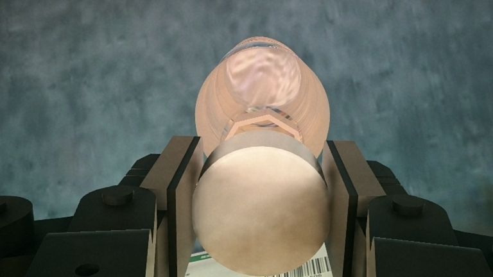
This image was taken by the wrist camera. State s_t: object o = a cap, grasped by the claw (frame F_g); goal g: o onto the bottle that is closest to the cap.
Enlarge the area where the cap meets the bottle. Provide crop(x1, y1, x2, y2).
crop(140, 57, 360, 277)
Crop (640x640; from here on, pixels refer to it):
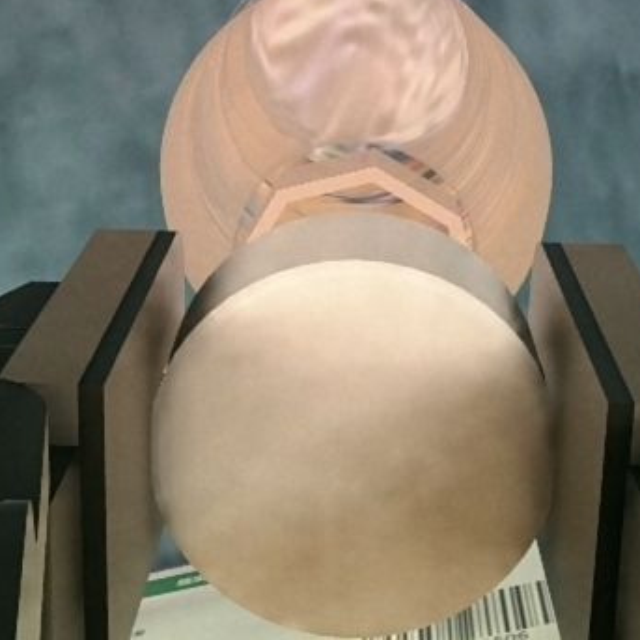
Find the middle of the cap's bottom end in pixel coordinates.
x=353, y=389
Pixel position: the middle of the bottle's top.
x=355, y=292
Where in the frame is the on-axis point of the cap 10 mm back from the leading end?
x=352, y=439
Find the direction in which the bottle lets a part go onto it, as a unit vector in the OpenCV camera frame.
[0.03, -0.23, 0.97]
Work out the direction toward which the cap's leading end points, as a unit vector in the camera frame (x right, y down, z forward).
[0.03, -0.28, 0.96]
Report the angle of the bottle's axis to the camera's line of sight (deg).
15
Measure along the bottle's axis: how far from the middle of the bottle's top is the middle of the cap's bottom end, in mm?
25 mm
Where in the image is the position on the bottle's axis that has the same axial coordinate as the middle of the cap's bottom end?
x=354, y=370
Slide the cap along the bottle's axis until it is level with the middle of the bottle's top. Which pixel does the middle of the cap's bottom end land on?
x=354, y=308
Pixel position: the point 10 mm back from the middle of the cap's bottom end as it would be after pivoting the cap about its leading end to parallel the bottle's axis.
x=353, y=432
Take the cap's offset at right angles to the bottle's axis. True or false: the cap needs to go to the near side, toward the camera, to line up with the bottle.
True
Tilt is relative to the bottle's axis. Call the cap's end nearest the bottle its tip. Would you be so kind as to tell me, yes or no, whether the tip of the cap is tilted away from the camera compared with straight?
No
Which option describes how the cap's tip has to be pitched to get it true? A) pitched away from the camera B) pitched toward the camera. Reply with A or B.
A
